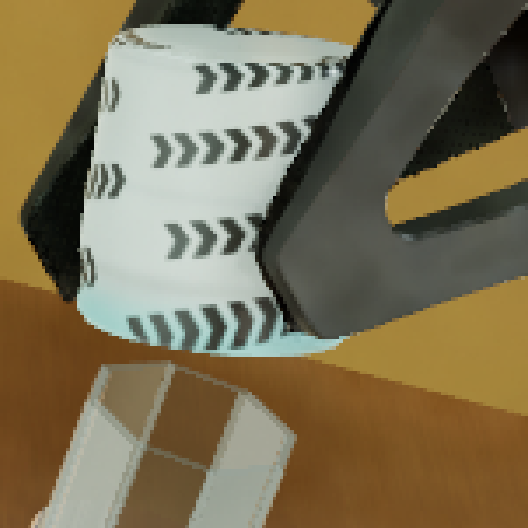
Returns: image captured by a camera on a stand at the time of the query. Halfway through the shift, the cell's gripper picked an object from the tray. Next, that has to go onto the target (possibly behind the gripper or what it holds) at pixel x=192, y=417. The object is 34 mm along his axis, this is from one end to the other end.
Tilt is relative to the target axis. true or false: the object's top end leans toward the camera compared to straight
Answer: false
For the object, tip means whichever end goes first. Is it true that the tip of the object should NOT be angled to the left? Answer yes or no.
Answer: no
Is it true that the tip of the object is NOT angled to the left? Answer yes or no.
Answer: yes
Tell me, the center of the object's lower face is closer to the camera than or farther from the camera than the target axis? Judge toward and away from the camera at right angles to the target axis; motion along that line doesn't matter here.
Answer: Farther
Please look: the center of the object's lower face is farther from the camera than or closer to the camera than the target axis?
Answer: Farther
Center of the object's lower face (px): [212, 326]
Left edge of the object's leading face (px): [76, 310]
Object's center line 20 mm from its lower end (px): [230, 160]
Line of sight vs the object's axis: 78 degrees
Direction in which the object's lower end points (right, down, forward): [-0.06, 0.96, 0.27]
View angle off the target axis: 64 degrees
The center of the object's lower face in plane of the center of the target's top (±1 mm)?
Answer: No
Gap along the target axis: 11 mm
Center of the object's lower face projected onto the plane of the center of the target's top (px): [184, 400]
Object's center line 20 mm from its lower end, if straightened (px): [267, 179]
